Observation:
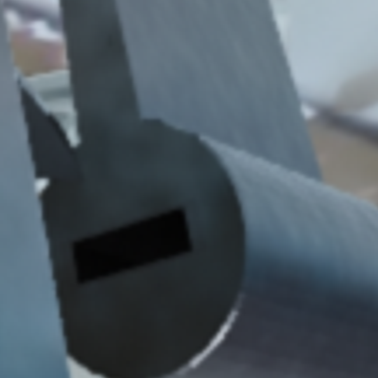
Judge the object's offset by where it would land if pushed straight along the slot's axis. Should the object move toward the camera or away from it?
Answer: away
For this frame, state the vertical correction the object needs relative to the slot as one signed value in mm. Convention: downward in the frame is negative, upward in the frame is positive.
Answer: -5.0 mm
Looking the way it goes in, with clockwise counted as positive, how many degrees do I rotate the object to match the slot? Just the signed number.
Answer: +17
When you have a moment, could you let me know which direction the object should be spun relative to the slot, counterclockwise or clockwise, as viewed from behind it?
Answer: Clockwise
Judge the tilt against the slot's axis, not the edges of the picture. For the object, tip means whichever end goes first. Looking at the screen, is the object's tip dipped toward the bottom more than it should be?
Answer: Yes
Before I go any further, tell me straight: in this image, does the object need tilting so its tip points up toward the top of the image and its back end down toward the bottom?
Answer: Yes
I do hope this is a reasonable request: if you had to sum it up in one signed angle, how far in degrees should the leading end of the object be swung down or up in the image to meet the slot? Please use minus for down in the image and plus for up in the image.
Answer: +9°
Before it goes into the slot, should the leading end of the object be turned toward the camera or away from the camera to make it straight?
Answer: away
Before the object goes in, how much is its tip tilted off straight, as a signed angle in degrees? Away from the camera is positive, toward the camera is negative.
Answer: -7°
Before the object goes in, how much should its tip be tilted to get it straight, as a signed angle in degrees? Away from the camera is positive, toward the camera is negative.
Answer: +7°
